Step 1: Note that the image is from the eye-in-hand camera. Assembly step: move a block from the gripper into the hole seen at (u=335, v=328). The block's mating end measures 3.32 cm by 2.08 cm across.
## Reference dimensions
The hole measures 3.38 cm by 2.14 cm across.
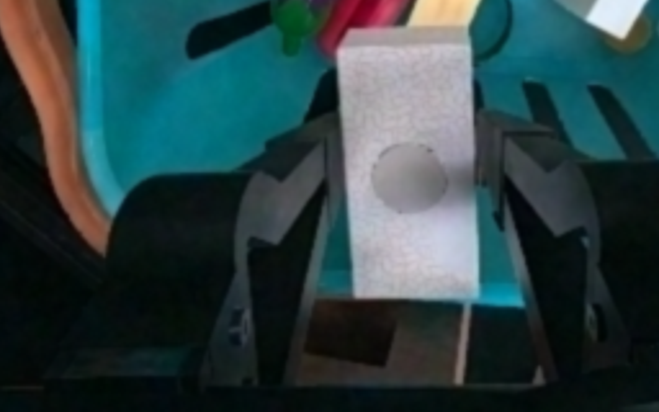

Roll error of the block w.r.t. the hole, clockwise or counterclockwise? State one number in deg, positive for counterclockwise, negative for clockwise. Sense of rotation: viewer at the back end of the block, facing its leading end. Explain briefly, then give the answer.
Across its leading end, its midline runs from [358, 273] to [477, 273]
Matched to the hole, that would run from [359, 268] to [477, 278]
So it's rolled about 7° counterclockwise
Answer: +7

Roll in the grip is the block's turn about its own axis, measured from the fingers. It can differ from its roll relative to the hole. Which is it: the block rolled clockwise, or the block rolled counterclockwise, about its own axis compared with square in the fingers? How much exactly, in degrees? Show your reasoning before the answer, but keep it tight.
Across its leading end, its midline runs from [358, 273] to [477, 273]
Square in the fingers, that would run from [357, 275] to [476, 271]
So it's rolled about 3° clockwise
Answer: clockwise, 3°

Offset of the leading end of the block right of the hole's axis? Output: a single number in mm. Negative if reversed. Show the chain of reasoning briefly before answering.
Leading end at [417, 273], hole at [335, 328]
Gap along the axis ≈ 17.4 mm
Pushed straight in, it lands at [415, 330]
Its miss has a component of 80.5 px right
Scale that way ≈ 3.54 px/mm
Offset = 80.5 / 3.54 = 22.7 mm
Answer: +22.7

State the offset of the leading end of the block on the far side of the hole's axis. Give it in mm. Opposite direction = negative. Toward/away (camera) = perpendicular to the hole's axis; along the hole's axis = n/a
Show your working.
Leading end at [417, 273], hole at [335, 328]
Gap along the axis ≈ 17.4 mm
Pushed straight in, it lands at [415, 330]
Its miss has a component of 2.5 px toward the camera
Scale that way ≈ 2.58 px/mm
Offset = 2.5 / 2.58 = 1.0 mm
Answer: -1.0

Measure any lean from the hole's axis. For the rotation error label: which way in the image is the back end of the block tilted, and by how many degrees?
Left, 4°

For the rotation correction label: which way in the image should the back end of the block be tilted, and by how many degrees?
Right, 4°
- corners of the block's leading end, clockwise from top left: [362, 250], [474, 250], [479, 300], [352, 299]
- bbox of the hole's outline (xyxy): [263, 294, 400, 367]
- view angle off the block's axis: 54°
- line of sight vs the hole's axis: 52°
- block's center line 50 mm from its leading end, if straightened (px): [421, 100]
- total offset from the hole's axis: 22.8 mm
